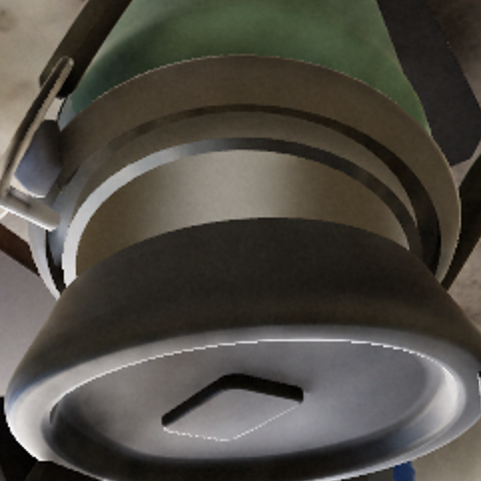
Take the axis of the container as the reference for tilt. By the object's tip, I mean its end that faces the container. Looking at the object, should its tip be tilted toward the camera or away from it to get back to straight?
away
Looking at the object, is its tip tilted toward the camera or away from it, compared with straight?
toward
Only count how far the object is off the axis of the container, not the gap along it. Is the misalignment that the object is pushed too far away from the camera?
Yes
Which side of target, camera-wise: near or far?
Far.
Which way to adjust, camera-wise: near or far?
Near.
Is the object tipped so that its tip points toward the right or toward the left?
Its tip points toward the left.
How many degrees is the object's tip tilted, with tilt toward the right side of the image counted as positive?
-3°
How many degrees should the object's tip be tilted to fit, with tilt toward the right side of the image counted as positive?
3°
